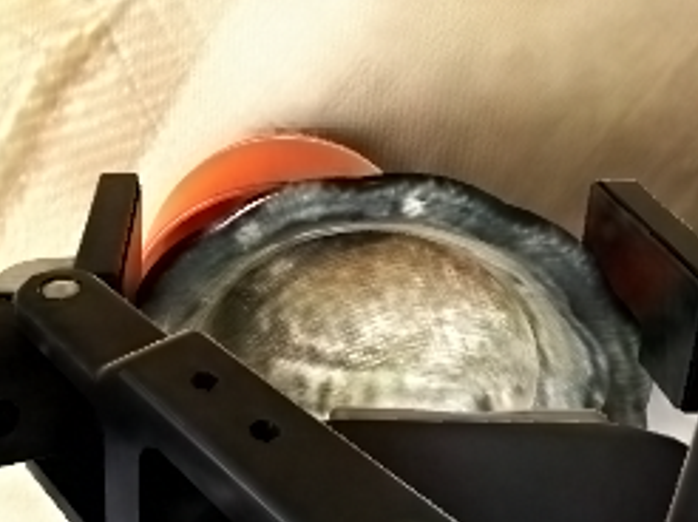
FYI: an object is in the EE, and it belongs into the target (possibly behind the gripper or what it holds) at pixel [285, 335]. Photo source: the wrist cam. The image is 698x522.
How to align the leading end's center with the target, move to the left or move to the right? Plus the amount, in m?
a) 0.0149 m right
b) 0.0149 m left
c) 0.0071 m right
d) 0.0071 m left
b
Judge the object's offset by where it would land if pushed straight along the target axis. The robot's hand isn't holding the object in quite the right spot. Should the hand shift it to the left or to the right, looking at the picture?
It should shift it to the left.
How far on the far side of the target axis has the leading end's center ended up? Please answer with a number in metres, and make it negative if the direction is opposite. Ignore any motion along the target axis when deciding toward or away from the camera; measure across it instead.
-0.0120
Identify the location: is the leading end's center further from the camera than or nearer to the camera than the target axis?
nearer
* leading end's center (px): (357, 328)
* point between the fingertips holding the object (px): (351, 200)
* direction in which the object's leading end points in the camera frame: [0.09, -0.32, 0.94]
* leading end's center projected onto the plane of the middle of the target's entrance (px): (350, 285)
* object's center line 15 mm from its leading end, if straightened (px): (363, 375)
